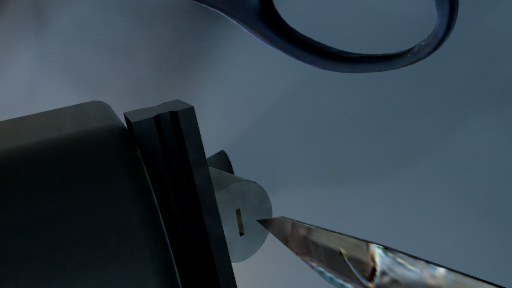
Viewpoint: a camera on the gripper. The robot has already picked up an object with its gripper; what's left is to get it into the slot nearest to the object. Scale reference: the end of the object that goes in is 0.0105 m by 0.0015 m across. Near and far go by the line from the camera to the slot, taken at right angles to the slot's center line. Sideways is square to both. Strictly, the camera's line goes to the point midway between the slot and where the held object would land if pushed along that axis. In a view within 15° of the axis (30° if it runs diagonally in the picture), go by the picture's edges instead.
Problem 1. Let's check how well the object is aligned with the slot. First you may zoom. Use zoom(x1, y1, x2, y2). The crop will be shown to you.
zoom(200, 158, 330, 288)
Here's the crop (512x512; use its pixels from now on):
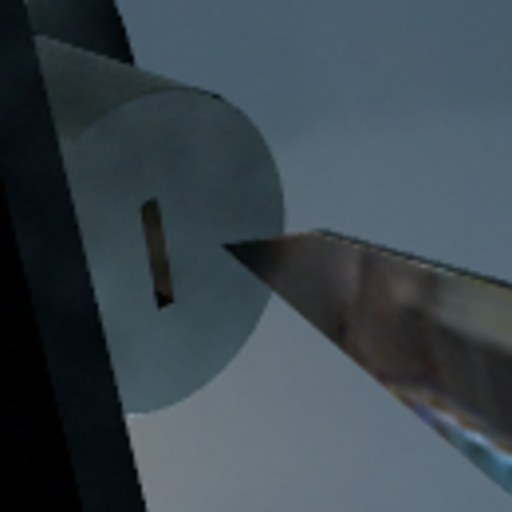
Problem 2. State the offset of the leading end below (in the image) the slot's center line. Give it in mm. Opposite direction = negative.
-3.5
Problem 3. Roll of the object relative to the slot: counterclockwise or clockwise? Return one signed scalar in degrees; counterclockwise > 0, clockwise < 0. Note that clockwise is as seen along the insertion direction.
-13.5
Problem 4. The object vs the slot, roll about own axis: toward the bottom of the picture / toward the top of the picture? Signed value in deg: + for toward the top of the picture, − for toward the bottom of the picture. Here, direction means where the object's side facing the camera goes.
+13.5
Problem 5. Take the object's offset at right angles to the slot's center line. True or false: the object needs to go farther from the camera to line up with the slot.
False
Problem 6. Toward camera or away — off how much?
3.2 mm away from the camera.
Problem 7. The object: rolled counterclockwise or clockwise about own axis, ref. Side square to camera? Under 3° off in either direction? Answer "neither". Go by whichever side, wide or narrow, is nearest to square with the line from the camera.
Counterclockwise
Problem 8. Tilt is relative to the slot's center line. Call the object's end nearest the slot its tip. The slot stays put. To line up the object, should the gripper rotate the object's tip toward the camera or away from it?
Rotate the tip 9.4° toward the camera.
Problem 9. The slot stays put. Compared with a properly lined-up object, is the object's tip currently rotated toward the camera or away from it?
The tip is rotated 9.4° away from the camera.
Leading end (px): (225, 243)
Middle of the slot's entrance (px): (157, 254)
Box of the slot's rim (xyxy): [139, 196, 174, 310]
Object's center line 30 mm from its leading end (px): (404, 319)
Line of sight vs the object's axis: 32.7°
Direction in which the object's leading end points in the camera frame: [-0.50, -0.10, 0.86]
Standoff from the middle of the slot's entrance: 4.8 mm
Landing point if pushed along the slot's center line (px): (194, 230)
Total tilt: 9.4°
